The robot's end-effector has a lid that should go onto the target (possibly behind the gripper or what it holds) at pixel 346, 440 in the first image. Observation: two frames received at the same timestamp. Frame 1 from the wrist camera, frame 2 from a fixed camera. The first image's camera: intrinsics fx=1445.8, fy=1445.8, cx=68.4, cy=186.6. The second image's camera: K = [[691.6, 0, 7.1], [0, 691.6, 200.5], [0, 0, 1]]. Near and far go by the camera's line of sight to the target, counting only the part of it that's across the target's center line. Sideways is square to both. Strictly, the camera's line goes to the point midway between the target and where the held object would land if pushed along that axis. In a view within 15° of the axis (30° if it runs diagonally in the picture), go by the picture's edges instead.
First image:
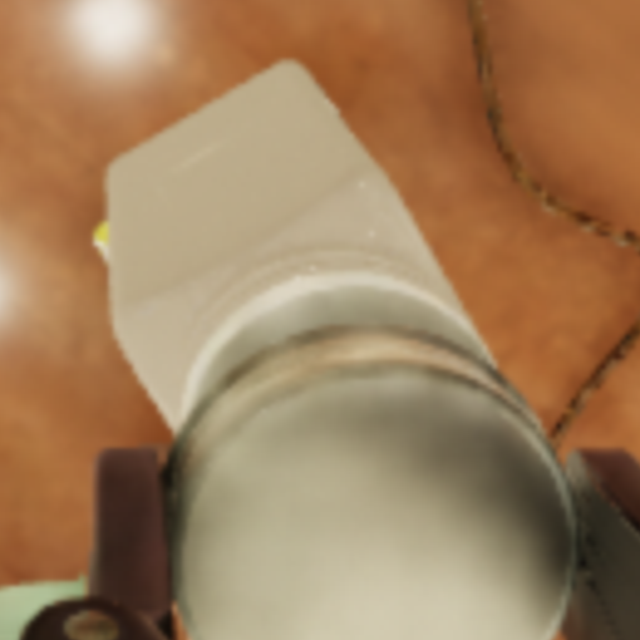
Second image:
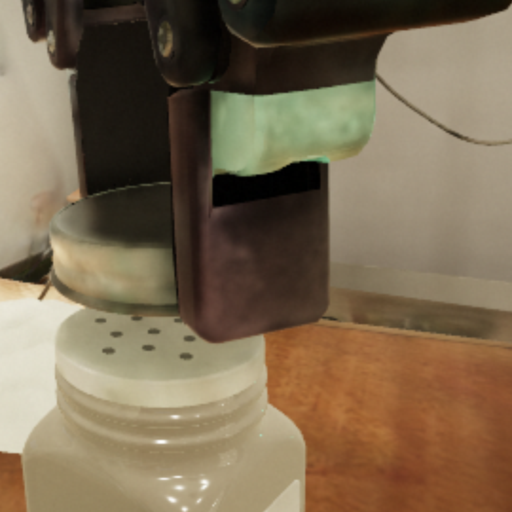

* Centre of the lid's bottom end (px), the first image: (356, 512)
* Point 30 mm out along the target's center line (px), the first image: (402, 571)
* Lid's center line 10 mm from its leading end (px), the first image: (373, 555)
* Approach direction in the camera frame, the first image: [0.00, -0.26, 0.97]
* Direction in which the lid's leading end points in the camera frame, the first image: [0.01, -0.22, 0.98]
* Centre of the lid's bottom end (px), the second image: (169, 267)
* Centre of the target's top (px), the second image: (155, 330)
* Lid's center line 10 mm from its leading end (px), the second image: (166, 216)
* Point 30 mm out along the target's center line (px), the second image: (149, 177)
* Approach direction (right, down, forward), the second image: [0.09, 0.97, 0.23]
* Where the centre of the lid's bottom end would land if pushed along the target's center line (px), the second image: (172, 330)
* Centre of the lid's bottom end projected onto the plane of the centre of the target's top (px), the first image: (336, 462)
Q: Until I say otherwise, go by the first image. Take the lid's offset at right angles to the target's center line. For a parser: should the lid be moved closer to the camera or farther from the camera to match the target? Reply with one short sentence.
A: It should be moved closer to the camera.
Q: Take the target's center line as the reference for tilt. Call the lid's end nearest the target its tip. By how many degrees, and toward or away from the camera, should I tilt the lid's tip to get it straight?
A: 2 degrees, toward the camera.
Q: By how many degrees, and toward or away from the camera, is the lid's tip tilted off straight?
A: 2 degrees, away from the camera.
